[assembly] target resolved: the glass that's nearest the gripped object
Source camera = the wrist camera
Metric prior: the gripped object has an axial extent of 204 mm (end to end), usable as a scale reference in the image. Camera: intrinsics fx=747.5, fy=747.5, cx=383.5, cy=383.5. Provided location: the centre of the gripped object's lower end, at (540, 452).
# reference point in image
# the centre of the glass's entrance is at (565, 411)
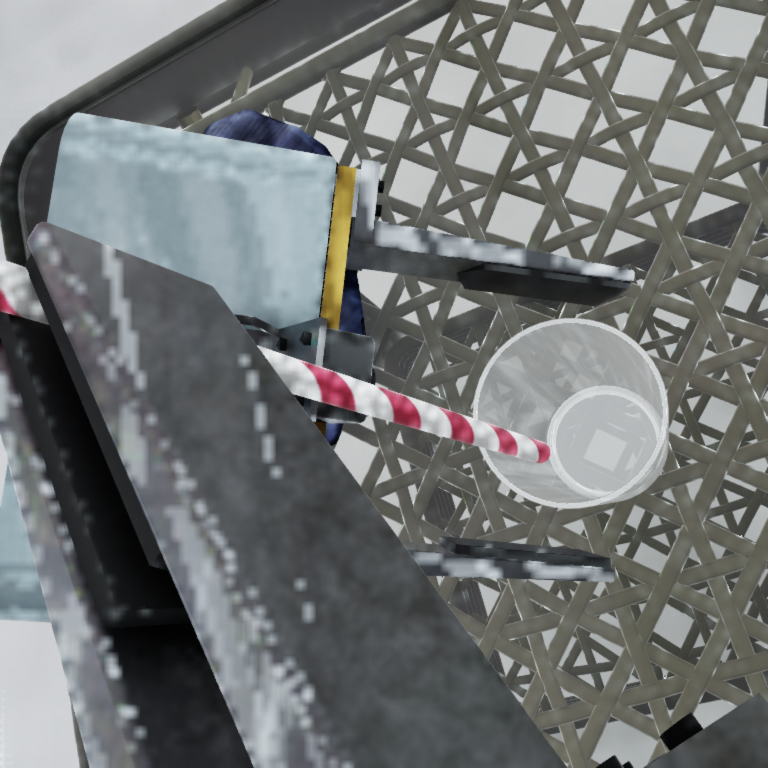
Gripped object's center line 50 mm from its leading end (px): (450, 424)
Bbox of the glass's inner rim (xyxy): [477, 323, 661, 502]
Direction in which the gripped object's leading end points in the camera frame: [0.60, 0.21, 0.77]
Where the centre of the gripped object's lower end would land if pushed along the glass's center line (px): (541, 453)
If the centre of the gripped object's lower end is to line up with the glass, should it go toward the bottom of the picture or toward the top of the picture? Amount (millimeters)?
Up, 12.3 mm
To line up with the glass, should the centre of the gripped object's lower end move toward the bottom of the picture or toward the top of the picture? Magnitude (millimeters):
Up, 12.3 mm
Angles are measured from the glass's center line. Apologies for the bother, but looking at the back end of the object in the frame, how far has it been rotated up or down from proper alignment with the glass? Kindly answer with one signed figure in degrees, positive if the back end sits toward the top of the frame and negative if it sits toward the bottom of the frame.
+5°
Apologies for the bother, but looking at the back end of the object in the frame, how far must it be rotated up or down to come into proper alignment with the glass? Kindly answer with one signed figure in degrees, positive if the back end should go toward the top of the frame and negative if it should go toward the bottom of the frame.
-5°
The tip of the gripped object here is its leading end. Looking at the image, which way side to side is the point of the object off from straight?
Right
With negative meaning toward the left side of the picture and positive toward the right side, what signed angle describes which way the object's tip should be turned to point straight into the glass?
-15°
